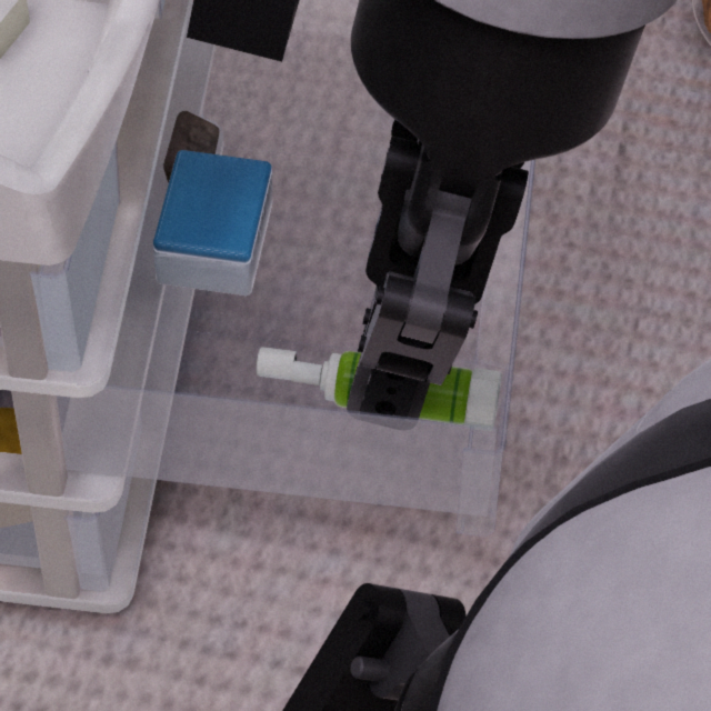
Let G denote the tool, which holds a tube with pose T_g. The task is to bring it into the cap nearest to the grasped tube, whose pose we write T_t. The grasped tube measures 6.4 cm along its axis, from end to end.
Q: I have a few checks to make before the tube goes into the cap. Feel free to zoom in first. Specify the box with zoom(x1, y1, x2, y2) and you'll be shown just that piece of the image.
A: zoom(250, 330, 370, 450)
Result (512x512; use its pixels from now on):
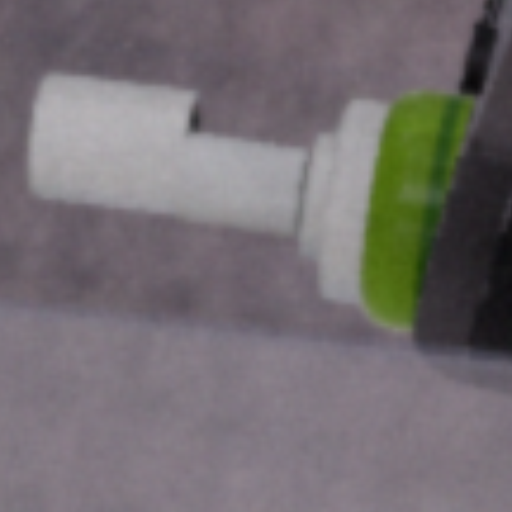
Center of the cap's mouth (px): (189, 153)
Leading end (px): (184, 175)
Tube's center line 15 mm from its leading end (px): (387, 205)
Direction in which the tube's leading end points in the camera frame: [-0.99, -0.15, 0.08]
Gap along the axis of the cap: 0.2 mm
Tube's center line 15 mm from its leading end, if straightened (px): (388, 200)
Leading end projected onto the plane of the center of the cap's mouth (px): (181, 175)
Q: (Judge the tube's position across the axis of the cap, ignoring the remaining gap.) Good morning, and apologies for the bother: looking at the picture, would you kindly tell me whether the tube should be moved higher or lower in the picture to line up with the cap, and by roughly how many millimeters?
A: Higher, by 1.6 mm
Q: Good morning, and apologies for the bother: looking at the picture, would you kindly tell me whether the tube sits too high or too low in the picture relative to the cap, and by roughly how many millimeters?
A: Too low, by 1.6 mm
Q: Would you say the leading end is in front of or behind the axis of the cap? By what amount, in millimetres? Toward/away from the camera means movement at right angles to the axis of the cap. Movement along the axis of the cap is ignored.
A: Unclear from this view: probably between 13.0 mm in front and 3.0 mm behind. A closer look or another angle would help.
